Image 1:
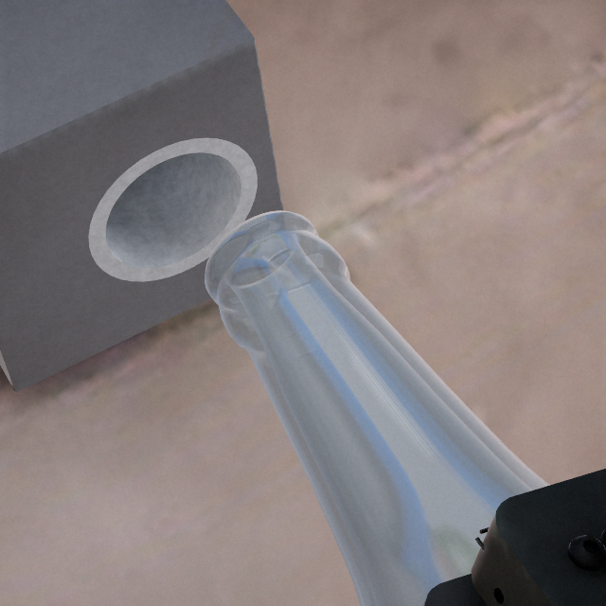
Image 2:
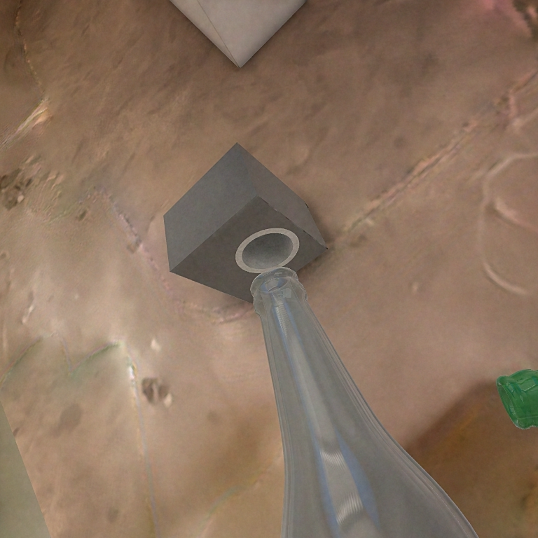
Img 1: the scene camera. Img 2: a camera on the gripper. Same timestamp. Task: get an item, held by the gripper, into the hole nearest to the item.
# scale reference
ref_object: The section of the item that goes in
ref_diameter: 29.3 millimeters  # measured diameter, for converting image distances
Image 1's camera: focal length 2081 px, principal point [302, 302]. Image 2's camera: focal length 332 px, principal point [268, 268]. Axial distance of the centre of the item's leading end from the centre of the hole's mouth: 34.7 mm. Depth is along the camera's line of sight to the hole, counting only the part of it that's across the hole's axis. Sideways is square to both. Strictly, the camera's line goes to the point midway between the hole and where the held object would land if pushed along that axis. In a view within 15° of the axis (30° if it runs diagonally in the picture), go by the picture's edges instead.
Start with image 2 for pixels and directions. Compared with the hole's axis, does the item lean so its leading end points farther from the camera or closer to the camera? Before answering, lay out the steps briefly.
If it were straight, the item would be seen about 56° from end-on
It's seen about 59° from end-on
Its back end leans 59 - 56 = 3° farther from the camera, so its leading end points closer to the camera
Answer: closer

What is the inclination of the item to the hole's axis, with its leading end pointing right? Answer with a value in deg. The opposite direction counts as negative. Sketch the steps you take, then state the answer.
Leading end at [272, 280]
50 mm back along its center line: [304, 365]
If it were straight, that would be at [301, 364]
The difference has a component of 2.0 px right
At about 2.12 px/mm, that's 2.0 / 2.12 = 0.9 mm
Its back end leans asin(0.9 / 50) = 1° that way, so its leading end points left
Answer: -1

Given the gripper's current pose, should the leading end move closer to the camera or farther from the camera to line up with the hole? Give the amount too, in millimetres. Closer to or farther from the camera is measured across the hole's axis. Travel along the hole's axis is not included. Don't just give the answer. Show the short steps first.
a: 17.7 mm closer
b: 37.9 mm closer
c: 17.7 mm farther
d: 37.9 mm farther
Image 2: leading end at [272, 280], hole at [267, 252]
Image 1: leading end at [255, 251], hole at [174, 211]
Let g be the gap along the axis, d the offset away from image 2's camera, and s the offset to the right in image 2
s ≈ -2.8 mm
In image 2 it looks 15.9 mm out along the axis: 0.78 g + 0.63 d + 0.01 s = 15.9
In image 1 it looks 9.8 mm across the axis (right is positive): -0.67 d + 0.74 s = 9.8
Solving: g = 34.7 mm, d = -17.7 mm
Answer: c

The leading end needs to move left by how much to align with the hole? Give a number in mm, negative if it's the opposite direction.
-2.8

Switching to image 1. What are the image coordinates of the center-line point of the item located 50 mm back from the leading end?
[367, 418]

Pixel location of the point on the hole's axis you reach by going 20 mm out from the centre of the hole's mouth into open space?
[212, 267]

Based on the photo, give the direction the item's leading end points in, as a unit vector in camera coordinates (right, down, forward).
[-0.47, -0.70, 0.54]

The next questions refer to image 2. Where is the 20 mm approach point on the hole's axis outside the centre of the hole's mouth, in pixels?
[276, 275]

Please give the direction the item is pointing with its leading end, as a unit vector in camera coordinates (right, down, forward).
[-0.29, -0.78, 0.55]

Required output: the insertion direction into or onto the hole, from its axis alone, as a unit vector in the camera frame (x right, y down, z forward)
[-0.26, -0.77, 0.59]

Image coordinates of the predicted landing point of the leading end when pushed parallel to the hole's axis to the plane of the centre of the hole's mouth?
[257, 236]

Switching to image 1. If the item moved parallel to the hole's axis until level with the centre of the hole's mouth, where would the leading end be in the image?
[186, 152]

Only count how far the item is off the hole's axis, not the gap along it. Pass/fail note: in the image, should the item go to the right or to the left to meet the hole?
To the left

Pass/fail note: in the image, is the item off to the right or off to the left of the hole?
Off to the right
